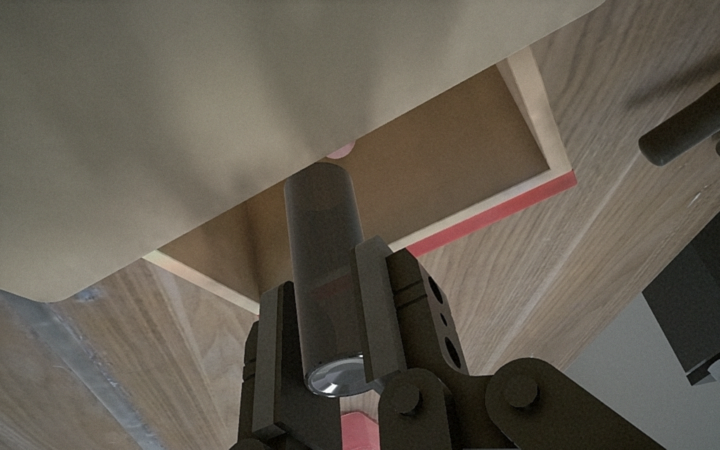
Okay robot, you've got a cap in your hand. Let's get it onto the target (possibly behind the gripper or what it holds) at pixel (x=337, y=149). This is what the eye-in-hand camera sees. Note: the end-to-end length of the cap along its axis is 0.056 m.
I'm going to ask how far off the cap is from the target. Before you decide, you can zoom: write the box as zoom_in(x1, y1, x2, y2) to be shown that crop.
zoom_in(250, 110, 450, 310)
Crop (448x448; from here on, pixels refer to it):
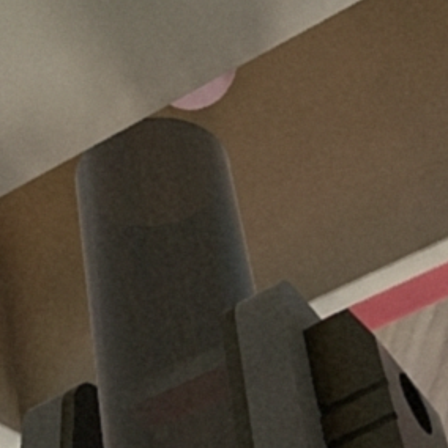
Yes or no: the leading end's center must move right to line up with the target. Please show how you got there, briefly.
Leading end at [152, 174], target at [196, 89]
Gap along the axis ≈ 13.7 mm
Pushed straight on, it lands at [135, 91]
Its miss has a component of 59.9 px left
Scale that way ≈ 7.88 px/mm
Offset = 59.9 / 7.88 = 7.6 mm
Answer: yes
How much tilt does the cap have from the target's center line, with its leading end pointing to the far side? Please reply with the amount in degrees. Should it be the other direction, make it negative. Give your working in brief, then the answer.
If it were straight, the cap would be seen about 52° from end-on
It's seen about 45° from end-on
Its tail end leans 52 - 45 = 7° to the near side, so its leading end points to the far side
Answer: 7
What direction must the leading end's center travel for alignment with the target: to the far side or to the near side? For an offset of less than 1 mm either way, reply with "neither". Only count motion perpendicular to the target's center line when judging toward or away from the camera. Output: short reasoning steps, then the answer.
Leading end at [152, 174], target at [196, 89]
Gap along the axis ≈ 13.7 mm
Pushed straight on, it lands at [135, 91]
Its miss has a component of 11.3 px to the near side
Scale that way ≈ 5.3 px/mm
Offset = 11.3 / 5.3 = 2.1 mm
Answer: far side
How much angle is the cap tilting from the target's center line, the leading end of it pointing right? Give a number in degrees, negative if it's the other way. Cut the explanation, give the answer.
2
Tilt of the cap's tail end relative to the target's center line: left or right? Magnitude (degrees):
left, 2°
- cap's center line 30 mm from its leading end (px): [184, 372]
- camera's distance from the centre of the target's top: 16.7 cm
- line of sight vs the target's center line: 48°
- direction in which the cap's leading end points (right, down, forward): [-0.16, -0.74, 0.66]
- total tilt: 7°
